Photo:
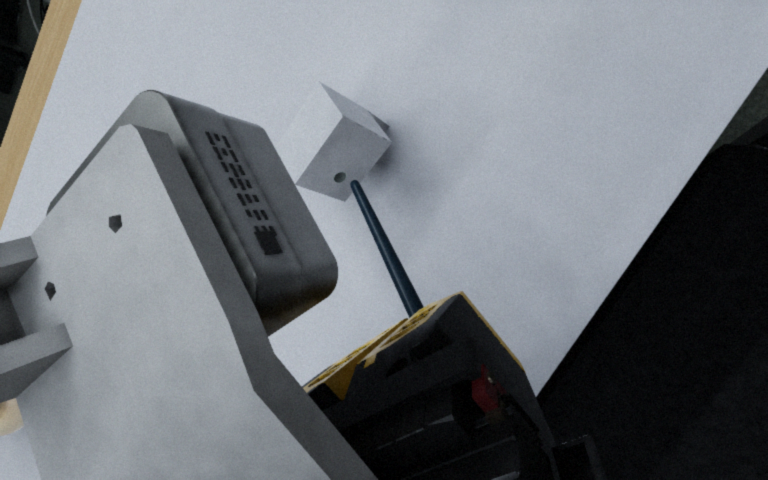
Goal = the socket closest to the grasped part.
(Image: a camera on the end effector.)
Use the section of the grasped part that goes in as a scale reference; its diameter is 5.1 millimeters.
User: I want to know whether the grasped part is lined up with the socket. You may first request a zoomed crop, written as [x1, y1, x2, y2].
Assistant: [300, 130, 400, 230]
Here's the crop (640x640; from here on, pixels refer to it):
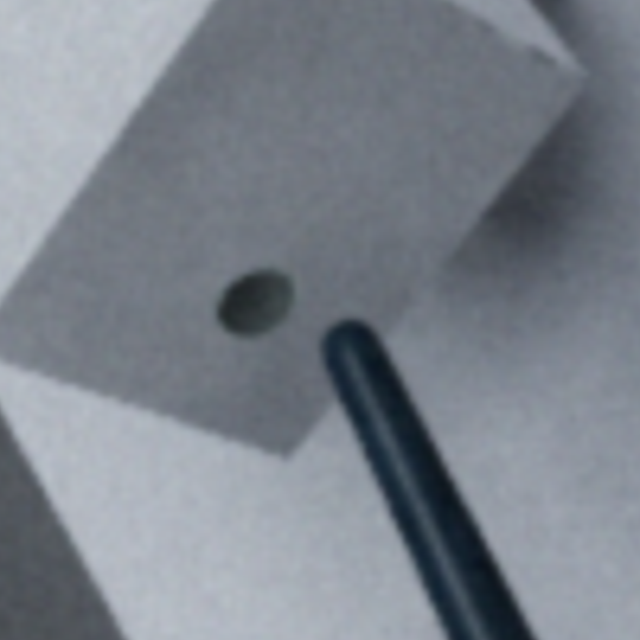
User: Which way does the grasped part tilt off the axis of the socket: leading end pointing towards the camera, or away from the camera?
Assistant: Towards
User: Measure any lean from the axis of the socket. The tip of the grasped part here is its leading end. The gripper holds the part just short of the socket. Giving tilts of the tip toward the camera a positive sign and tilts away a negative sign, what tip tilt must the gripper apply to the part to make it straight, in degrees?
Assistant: -14°
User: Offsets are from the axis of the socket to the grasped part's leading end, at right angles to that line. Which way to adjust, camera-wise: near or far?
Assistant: Far.
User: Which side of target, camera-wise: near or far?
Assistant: Near.
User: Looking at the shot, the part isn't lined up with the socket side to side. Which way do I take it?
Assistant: Left
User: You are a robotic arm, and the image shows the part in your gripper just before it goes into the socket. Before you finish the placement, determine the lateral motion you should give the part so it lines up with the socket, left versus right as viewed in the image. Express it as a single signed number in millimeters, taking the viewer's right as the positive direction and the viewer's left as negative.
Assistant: -4.4 mm
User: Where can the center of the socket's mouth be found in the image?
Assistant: (256, 303)
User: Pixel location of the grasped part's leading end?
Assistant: (340, 328)
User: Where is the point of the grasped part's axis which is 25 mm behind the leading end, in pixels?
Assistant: (478, 611)
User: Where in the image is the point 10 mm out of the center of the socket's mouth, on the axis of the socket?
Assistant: (306, 387)
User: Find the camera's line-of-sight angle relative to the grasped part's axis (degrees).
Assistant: 60°
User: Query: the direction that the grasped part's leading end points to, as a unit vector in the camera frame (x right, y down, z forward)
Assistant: [-0.41, -0.84, 0.36]
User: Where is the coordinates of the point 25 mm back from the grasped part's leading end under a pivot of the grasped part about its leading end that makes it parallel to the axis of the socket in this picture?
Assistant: (482, 557)
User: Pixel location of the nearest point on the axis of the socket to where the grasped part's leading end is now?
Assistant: (302, 380)
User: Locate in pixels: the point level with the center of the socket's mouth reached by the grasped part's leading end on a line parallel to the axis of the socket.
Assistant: (293, 251)
